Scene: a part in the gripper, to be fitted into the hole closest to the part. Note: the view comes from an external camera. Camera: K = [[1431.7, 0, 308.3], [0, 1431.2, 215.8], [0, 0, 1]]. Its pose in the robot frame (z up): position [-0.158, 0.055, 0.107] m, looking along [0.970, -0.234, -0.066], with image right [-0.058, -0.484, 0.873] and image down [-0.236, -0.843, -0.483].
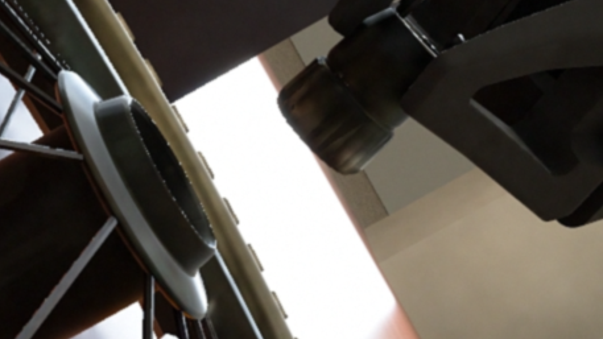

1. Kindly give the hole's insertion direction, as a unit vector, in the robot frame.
[0.00, 0.00, -1.00]

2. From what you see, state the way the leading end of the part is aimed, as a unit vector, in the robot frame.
[0.09, -0.26, -0.96]

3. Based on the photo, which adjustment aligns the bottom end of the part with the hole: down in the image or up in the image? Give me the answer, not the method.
Up

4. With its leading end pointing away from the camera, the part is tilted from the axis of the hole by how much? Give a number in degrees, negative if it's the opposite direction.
8.0

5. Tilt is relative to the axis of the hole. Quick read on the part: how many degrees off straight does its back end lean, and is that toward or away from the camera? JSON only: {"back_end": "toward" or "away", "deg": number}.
{"back_end": "toward", "deg": 8.0}

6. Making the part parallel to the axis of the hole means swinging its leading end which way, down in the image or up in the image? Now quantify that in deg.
Up, 13.7 degrees
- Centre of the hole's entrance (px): x=172, y=173
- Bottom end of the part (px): x=311, y=138
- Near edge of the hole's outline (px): x=161, y=177
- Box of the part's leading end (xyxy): [273, 98, 349, 179]
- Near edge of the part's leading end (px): x=304, y=145
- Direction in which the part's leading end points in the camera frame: [-0.72, 0.66, 0.21]
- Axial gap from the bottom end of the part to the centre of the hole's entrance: 28.9 mm
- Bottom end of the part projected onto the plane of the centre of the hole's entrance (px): x=191, y=205
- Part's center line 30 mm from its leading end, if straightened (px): x=437, y=68
